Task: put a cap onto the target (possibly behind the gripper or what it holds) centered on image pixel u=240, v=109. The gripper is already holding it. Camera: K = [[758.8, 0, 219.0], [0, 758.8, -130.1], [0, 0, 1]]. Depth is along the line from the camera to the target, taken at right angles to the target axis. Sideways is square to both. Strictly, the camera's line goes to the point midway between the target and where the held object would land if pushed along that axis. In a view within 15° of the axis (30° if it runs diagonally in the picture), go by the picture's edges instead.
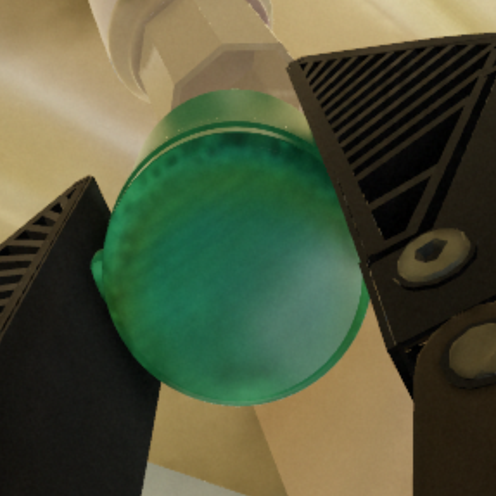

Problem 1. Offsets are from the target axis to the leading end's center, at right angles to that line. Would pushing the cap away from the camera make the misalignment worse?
Yes

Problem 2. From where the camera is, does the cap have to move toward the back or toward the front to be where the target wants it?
front

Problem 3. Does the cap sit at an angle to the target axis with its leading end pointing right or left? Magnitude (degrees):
right, 8.5 degrees

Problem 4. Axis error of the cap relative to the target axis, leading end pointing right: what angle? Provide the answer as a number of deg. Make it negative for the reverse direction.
+8.5

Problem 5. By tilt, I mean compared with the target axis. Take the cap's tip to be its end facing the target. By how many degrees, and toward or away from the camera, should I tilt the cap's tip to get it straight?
25.3 degrees, toward the camera.

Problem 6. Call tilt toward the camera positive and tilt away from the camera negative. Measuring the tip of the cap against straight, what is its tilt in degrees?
-25.3°

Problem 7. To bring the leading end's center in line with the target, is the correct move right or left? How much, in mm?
right, 7.4 mm

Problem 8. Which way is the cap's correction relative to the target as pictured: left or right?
Right
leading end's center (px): (235, 192)
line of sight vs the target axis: 38.6 degrees
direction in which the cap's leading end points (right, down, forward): [0.02, 0.04, 1.00]
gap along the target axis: 15.4 mm
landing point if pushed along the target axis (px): (207, 135)
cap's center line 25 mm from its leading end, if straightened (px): (299, 319)
